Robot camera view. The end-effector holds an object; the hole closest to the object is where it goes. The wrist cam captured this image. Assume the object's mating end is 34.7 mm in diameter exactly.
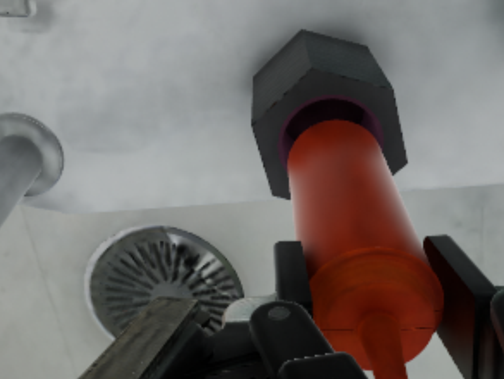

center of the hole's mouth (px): (330, 145)
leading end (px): (334, 162)
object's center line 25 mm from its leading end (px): (342, 194)
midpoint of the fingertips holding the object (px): (360, 270)
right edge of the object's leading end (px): (380, 151)
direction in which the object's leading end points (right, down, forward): [0.01, -0.41, 0.91]
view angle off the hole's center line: 24.0 degrees
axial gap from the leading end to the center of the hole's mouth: 0.7 cm
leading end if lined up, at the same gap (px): (332, 152)
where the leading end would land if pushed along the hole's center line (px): (332, 154)
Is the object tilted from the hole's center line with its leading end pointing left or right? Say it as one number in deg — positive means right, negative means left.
-0.2
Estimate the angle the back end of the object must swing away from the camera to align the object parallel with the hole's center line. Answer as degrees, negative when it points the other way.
-0.3
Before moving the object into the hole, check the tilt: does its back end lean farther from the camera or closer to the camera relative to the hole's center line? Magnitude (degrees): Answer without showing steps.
0.3 degrees farther
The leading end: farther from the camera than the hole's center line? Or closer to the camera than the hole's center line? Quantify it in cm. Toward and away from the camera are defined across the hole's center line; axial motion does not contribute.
0.4 cm farther
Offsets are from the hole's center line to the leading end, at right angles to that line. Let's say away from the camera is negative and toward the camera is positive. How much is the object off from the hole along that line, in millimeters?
-4 mm
